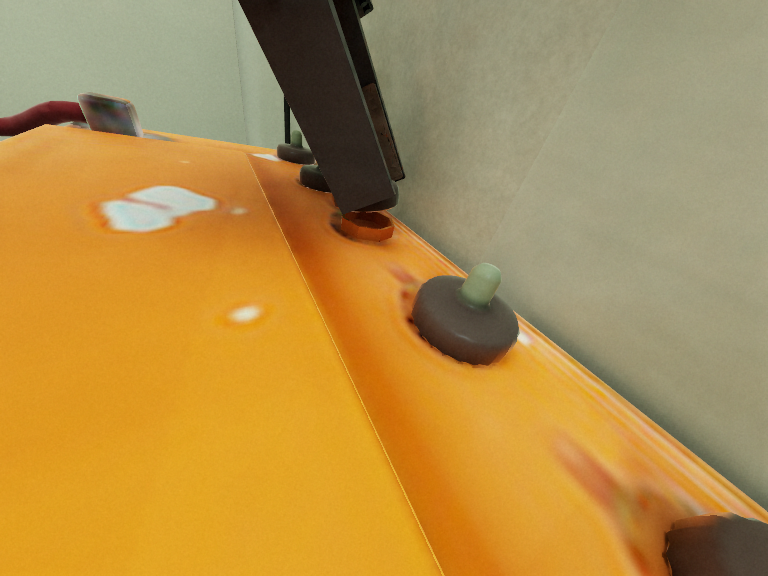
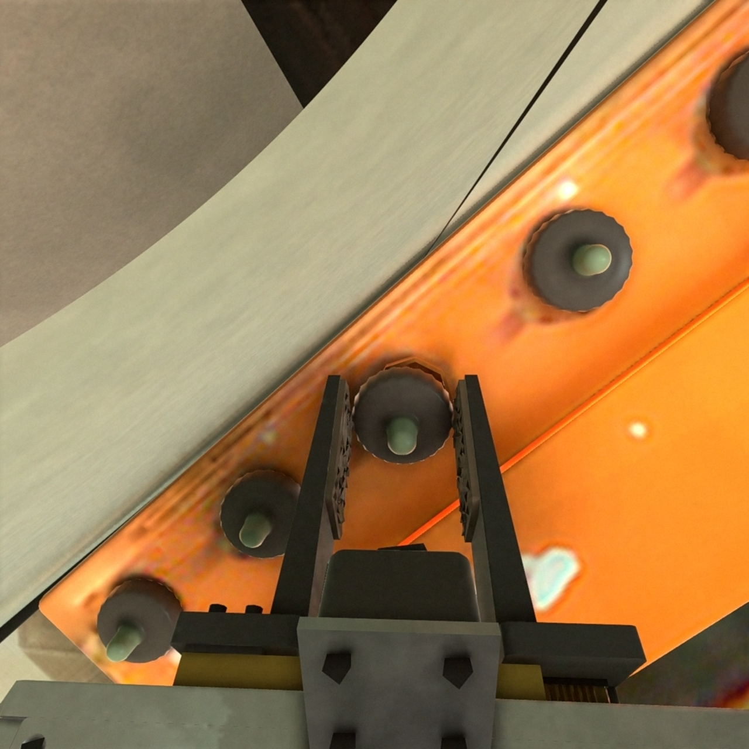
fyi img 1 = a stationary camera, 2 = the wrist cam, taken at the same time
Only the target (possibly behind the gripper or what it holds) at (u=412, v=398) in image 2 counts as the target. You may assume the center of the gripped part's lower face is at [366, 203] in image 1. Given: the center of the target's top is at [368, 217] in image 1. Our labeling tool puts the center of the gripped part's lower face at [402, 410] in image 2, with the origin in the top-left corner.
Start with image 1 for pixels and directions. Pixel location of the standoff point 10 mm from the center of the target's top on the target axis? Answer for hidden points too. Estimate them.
[371, 199]
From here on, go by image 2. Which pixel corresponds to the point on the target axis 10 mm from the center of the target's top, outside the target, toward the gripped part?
[412, 404]
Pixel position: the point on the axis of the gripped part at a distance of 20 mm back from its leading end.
[402, 439]
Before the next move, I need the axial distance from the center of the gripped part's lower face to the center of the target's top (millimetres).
6.1 mm
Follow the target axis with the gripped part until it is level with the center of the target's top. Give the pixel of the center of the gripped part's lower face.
[402, 406]
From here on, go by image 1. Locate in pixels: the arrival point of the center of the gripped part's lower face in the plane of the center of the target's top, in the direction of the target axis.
[364, 214]
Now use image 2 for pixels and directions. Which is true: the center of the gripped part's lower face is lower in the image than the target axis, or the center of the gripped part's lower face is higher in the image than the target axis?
Lower
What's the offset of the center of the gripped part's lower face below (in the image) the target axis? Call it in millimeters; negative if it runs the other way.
3.3
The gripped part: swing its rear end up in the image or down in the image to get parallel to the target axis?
Up
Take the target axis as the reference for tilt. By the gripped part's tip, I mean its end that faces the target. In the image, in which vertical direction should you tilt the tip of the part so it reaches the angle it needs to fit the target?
Down
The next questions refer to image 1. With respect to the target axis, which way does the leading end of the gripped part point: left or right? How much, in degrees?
Right, 13 degrees
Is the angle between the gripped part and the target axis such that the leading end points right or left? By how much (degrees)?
Right, 13 degrees
